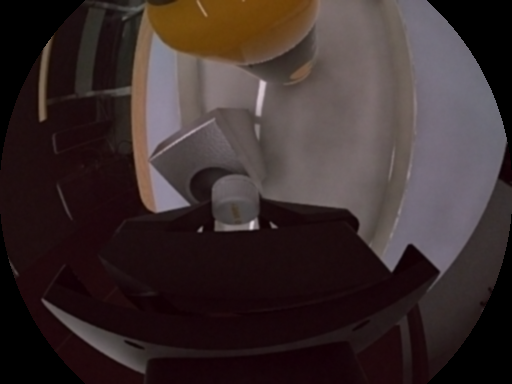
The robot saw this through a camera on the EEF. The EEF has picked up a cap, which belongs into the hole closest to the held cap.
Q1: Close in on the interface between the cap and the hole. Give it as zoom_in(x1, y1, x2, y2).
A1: zoom_in(150, 120, 300, 270)
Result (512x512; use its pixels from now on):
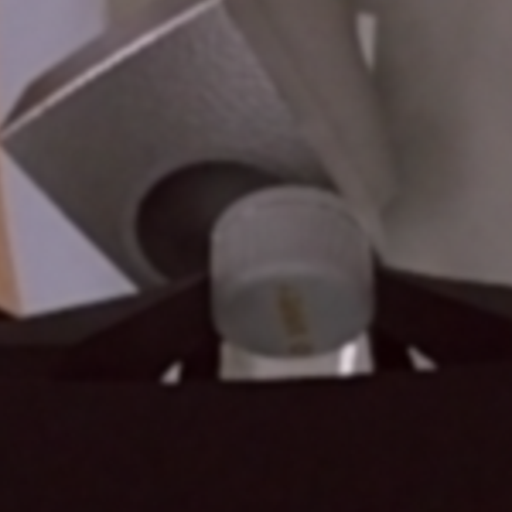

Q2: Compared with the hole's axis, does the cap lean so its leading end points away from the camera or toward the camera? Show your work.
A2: If it were straight, the cap would be seen about 42° from end-on
It's seen about 49° from end-on
Its back end leans 49 - 42 = 7° away from the camera, so its leading end points toward the camera
=> Toward
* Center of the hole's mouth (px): [222, 233]
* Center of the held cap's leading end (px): [290, 241]
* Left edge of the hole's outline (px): [135, 235]
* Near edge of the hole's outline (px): [218, 159]
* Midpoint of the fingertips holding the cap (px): [292, 298]
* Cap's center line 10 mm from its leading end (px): [291, 281]
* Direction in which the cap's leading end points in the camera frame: [-0.11, -0.75, 0.65]
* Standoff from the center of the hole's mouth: 3.4 mm
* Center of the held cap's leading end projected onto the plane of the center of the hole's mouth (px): [289, 230]
